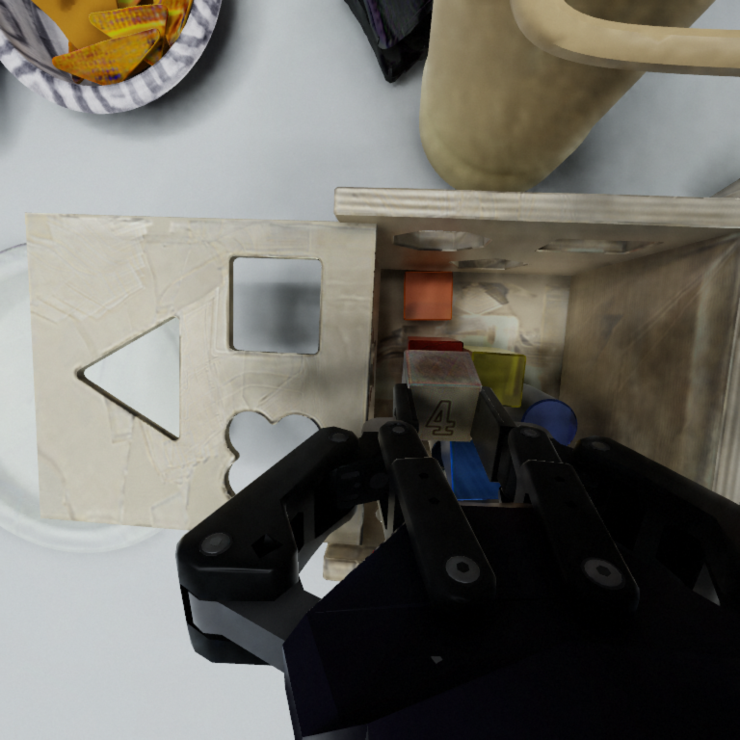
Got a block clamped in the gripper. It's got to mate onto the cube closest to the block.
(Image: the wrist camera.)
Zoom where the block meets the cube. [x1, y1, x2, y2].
[370, 320, 490, 440]
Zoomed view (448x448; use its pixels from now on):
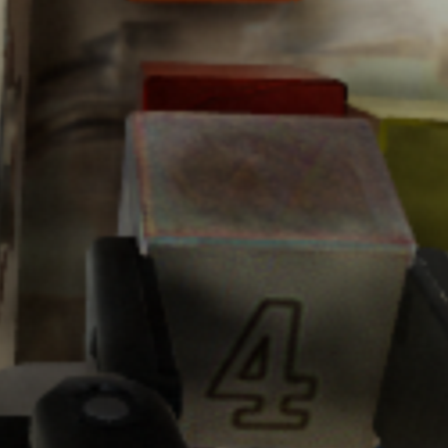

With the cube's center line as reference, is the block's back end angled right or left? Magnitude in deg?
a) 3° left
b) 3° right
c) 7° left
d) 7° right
b

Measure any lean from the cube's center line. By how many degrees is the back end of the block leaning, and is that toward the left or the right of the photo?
3°, toward the right.
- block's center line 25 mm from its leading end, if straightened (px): (253, 244)
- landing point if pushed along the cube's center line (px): (221, 187)
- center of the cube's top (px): (241, 178)

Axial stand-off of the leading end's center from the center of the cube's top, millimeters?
Hard to tell from nearly end-on: roughly 11 to 34 mm. A look from the side would help.
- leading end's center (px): (235, 213)
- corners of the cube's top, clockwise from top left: (142, 74), (349, 79), (339, 282), (135, 275)

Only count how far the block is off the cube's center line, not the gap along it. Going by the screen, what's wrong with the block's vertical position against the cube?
It's low

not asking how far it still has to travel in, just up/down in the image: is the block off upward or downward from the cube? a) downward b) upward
a

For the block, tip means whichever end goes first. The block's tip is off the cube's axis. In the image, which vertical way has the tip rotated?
Up

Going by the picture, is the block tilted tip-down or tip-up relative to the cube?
tip-up
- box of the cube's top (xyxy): [135, 74, 349, 282]

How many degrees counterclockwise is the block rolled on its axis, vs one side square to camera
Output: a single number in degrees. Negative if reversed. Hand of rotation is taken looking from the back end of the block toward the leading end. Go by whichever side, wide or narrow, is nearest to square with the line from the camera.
-16
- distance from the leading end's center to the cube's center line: 3.1 mm
